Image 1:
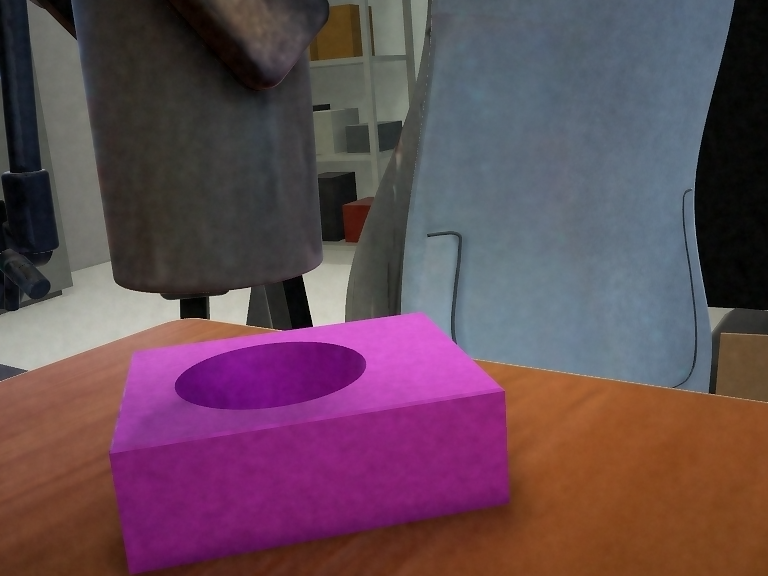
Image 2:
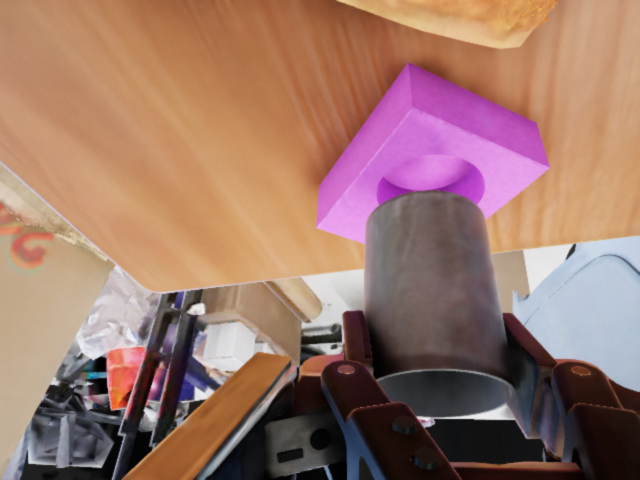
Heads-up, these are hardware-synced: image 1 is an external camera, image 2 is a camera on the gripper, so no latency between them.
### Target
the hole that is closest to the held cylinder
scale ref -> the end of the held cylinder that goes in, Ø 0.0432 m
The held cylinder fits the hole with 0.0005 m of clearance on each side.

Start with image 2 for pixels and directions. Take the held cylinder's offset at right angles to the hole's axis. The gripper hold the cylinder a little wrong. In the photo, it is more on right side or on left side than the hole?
Left side

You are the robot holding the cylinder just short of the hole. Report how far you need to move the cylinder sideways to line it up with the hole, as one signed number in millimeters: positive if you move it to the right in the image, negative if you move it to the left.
+3.4 mm

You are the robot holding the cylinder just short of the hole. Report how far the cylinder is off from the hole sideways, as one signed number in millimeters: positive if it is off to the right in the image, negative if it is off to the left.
-3.4 mm

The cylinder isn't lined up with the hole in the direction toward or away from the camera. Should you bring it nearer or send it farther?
Farther

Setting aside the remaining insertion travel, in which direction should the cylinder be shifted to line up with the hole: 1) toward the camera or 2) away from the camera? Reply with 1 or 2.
2
